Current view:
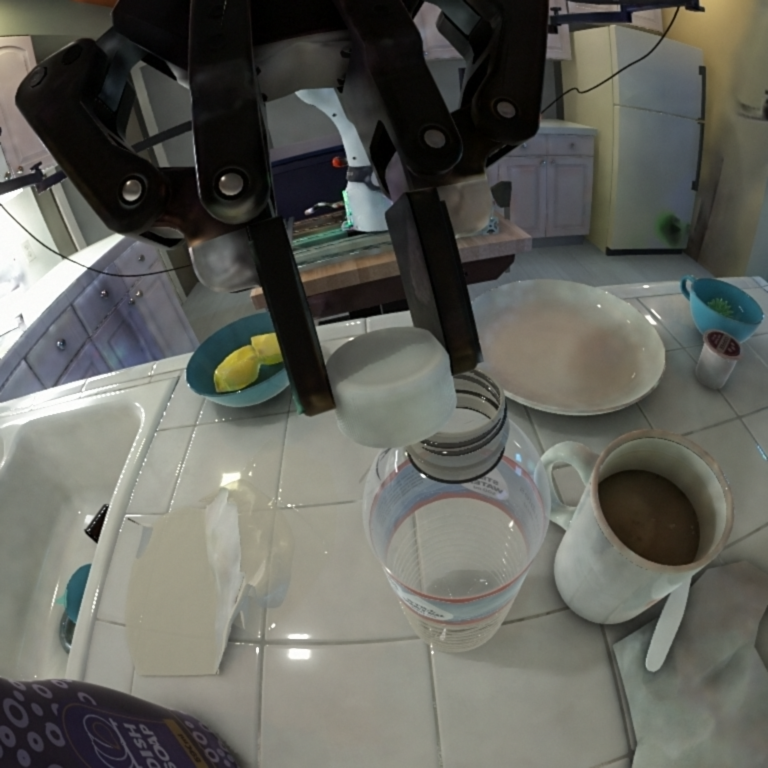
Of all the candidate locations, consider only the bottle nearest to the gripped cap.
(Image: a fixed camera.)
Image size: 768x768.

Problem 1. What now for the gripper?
Tilt the gripped cap's top 2 deg right and 7 deg towards the camera, pivoting on its bottom. Shift the gripped cap 13.0 mm right and 6.1 mm away from the camera. Then guide it straight on.
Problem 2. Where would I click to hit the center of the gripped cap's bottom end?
(395, 406)
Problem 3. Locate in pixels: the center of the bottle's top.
(453, 395)
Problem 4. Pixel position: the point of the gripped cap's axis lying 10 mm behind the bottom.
(387, 367)
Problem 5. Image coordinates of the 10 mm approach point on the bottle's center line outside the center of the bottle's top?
(451, 362)
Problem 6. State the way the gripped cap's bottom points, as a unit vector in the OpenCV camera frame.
[0.19, 0.81, 0.56]
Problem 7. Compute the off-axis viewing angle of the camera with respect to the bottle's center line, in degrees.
45 deg
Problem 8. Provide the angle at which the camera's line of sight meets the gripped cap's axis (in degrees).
52 deg
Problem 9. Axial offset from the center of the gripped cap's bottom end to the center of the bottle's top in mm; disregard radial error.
4.9 mm
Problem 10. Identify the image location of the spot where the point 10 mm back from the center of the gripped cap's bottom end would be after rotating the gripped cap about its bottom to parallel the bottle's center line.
(388, 370)
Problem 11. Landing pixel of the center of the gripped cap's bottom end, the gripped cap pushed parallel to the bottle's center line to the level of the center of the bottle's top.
(398, 421)
